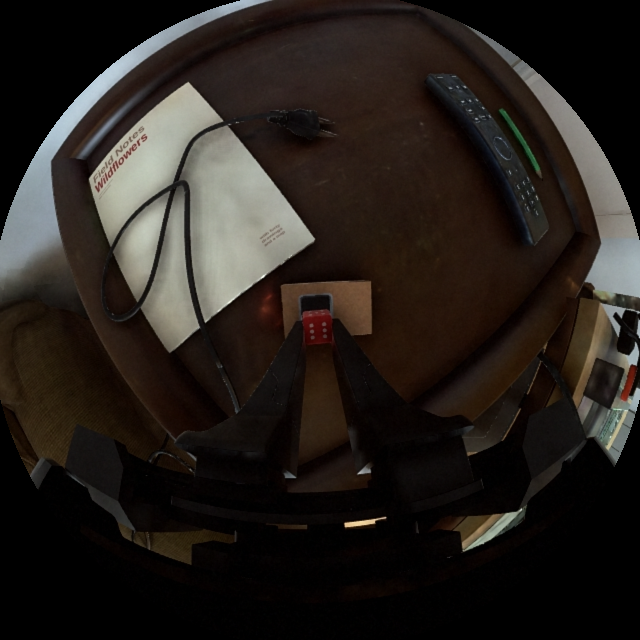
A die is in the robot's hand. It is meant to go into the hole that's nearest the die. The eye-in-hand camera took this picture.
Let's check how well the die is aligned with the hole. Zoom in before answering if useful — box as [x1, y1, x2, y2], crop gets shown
[260, 260, 360, 360]
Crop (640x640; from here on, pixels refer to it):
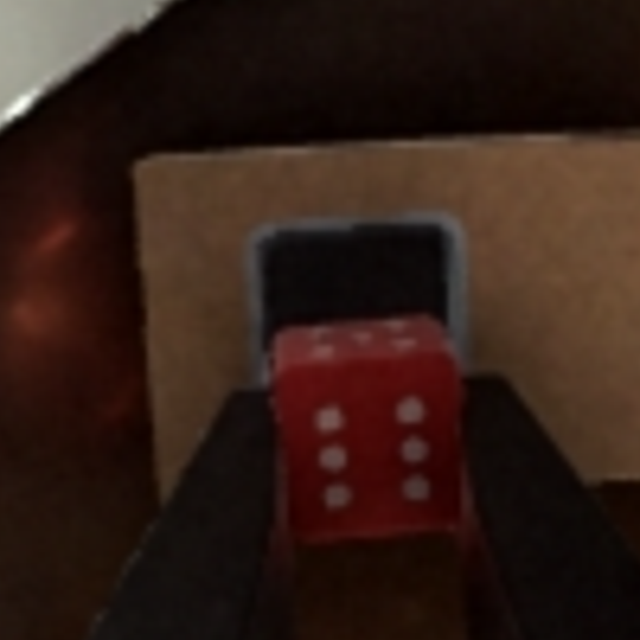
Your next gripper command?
Tilt the die's tail end 5° toward the top of the picture, pivoting on its leading end. Roll it 2° clockwise, as seen from its tail end. Move the die 6.0 mm toward the top of the picture. Then push it straight in.
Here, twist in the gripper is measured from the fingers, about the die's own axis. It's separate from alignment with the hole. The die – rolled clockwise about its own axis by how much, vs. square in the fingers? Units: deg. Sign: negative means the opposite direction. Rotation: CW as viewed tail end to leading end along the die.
-2
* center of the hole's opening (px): (360, 326)
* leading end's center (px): (363, 400)
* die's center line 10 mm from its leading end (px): (370, 437)
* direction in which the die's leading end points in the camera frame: [-0.07, -0.27, 0.96]
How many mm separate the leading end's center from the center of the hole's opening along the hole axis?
Unclear when looking along the axis: roughly 0 to 3 mm. A look from the side would help.
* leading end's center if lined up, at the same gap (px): (360, 329)
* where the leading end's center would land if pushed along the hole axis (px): (362, 396)
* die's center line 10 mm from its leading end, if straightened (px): (369, 427)
